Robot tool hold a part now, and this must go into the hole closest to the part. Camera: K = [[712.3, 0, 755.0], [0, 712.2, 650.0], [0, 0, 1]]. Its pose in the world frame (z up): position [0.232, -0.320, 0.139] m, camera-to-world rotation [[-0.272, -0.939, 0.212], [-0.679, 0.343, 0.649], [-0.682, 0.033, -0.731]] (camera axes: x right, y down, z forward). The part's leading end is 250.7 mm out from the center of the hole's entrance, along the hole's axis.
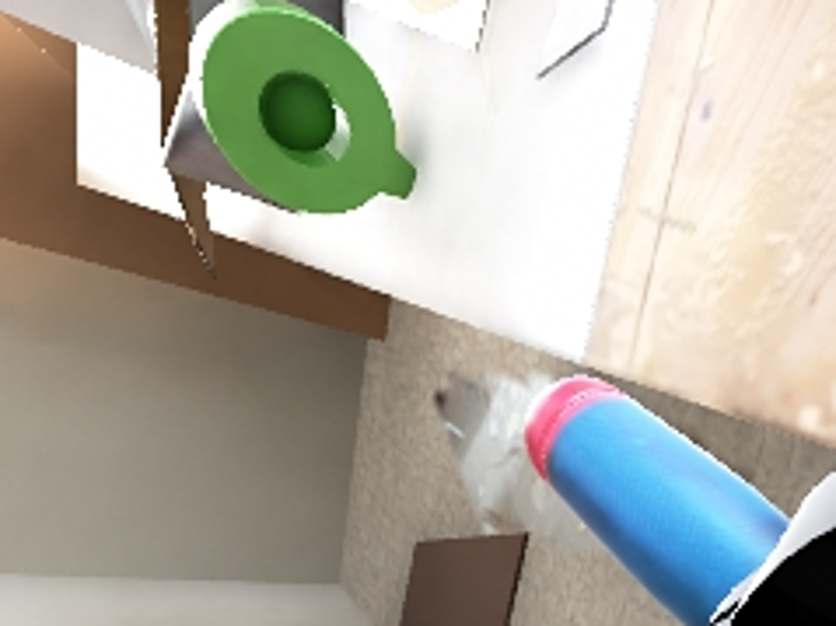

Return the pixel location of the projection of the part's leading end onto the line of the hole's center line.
[579, 424]
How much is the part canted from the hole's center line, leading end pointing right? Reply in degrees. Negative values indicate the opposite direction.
-8
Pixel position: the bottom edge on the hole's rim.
[325, 166]
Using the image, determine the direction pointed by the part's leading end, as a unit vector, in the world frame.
[0.86, 0.49, 0.15]
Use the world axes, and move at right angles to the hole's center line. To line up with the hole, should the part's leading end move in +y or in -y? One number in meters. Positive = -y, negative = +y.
0.000
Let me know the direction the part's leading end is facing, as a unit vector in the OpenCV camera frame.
[-0.67, -0.63, 0.39]
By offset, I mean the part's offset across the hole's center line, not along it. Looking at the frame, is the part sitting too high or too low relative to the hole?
Too high
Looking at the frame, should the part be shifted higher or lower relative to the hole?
Lower
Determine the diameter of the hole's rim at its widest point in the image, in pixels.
106 px
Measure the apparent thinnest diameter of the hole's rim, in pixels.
79 px
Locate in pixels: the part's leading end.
[563, 419]
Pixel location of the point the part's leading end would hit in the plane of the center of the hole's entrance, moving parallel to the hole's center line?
[293, 115]
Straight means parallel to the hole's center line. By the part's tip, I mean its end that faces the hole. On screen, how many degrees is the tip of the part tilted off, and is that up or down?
4°, up
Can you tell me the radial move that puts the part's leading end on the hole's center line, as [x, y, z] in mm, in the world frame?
[-0.1, 0.2, -4.4]
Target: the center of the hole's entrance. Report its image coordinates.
[306, 121]
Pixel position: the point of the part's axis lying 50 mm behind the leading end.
[705, 545]
